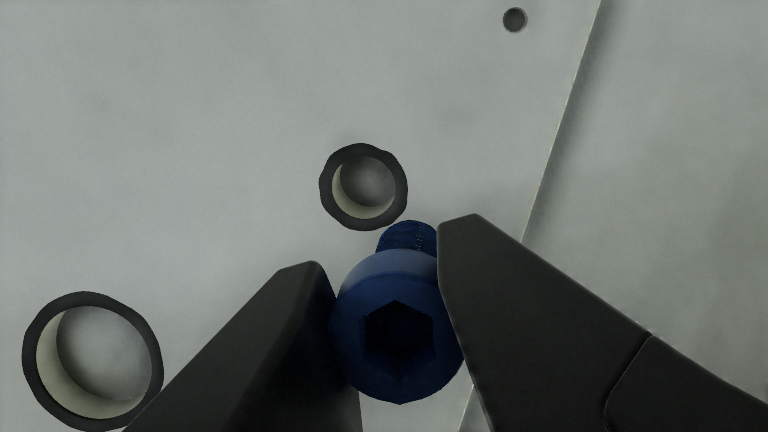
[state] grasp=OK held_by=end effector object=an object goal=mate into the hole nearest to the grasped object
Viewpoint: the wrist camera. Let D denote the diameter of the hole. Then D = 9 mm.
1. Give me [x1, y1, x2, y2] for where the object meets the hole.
[290, 110, 600, 420]
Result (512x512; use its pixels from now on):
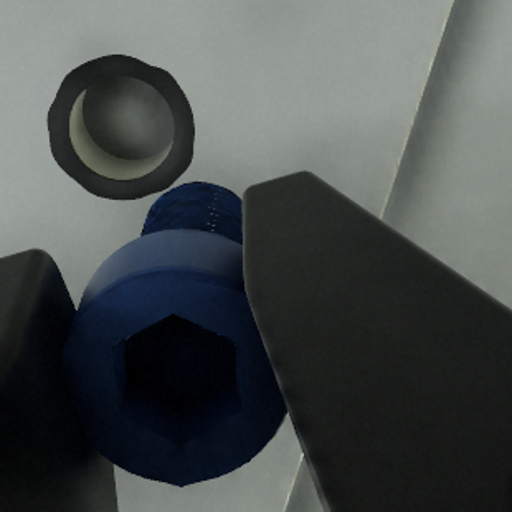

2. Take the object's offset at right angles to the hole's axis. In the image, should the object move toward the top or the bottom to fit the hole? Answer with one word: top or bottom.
top

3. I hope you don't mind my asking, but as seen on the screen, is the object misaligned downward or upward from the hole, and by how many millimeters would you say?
Downward, 3.9 mm

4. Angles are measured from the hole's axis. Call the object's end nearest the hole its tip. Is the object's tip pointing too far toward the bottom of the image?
No

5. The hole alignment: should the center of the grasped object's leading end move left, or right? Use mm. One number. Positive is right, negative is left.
-7.8

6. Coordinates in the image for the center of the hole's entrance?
[121, 129]

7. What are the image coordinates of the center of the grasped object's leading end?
[199, 234]

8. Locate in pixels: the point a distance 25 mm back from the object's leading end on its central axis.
[179, 359]

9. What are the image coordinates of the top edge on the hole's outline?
[120, 75]

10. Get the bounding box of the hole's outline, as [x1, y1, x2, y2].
[68, 75, 174, 181]

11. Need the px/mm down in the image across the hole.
11.6

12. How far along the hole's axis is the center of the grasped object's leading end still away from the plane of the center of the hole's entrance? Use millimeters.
Can't tell exactly from nearly end-on: about 10 to 24 mm. A look from the side would settle it.

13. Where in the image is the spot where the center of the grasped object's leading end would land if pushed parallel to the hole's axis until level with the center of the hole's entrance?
[212, 175]
